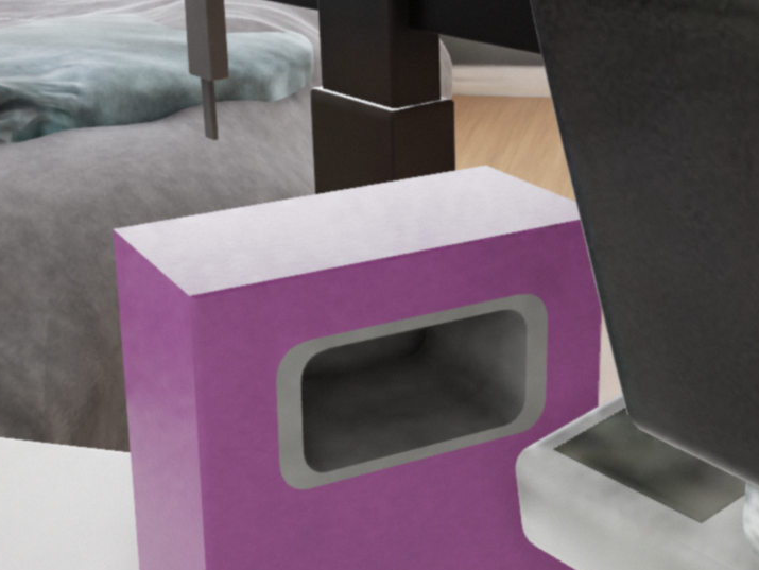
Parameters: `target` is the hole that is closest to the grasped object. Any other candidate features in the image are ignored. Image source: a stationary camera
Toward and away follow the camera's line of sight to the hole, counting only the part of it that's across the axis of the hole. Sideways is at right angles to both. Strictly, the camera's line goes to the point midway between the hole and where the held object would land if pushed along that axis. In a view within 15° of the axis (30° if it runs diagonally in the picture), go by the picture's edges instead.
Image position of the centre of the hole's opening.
(418, 389)
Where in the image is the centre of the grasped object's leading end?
(600, 443)
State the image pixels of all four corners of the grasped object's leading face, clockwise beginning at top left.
(507, 451), (678, 354), (683, 436), (517, 537)
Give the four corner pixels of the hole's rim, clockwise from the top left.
(299, 354), (527, 304), (525, 420), (304, 478)
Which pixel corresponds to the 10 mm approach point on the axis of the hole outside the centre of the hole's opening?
(447, 410)
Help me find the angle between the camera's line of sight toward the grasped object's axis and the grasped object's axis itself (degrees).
53
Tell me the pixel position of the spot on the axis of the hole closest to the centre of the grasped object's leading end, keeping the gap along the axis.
(520, 464)
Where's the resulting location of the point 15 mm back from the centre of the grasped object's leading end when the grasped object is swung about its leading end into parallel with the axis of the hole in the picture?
(661, 483)
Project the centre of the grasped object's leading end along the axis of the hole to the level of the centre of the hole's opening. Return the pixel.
(491, 372)
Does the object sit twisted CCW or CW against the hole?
It sits twisted 8° CCW.
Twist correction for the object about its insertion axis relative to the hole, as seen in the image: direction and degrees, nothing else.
clockwise 8°
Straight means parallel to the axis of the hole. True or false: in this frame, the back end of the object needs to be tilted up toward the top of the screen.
False
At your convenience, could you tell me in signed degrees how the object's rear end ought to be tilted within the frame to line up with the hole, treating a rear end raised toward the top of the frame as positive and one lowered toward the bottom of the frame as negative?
-7°
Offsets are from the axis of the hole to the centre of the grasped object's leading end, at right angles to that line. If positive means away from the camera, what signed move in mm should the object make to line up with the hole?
-12.0 mm
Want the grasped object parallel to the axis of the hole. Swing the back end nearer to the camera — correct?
Yes
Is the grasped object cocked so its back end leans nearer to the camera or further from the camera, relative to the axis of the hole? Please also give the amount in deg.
6 degrees further
